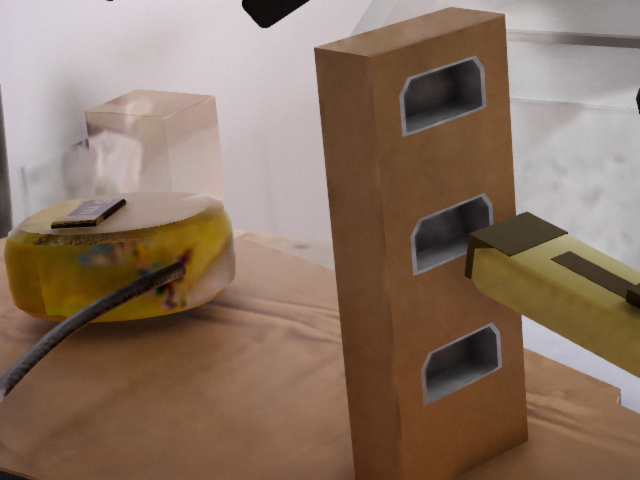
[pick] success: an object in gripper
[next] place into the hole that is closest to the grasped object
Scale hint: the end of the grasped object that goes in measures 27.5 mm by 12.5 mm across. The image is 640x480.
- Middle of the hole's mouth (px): (453, 232)
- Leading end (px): (495, 243)
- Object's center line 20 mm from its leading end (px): (552, 273)
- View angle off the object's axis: 54.9°
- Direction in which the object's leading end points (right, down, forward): [-0.65, -0.39, 0.65]
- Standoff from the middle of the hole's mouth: 15 mm
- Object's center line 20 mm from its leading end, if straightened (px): (554, 258)
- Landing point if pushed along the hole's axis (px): (454, 232)
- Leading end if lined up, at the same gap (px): (494, 243)
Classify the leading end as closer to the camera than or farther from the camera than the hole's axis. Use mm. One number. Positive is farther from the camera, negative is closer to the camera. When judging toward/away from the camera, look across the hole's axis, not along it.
0
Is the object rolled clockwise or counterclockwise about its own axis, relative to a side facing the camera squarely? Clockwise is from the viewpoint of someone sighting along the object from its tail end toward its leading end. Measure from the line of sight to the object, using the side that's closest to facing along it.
Counterclockwise
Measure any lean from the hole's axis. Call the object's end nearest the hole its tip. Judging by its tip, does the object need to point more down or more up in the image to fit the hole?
down
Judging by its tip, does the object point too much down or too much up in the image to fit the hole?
up
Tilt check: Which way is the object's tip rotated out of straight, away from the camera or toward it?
The tip is rotated 4.3° toward the camera.
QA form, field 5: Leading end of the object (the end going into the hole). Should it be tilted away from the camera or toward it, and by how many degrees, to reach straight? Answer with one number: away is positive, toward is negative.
4.3°
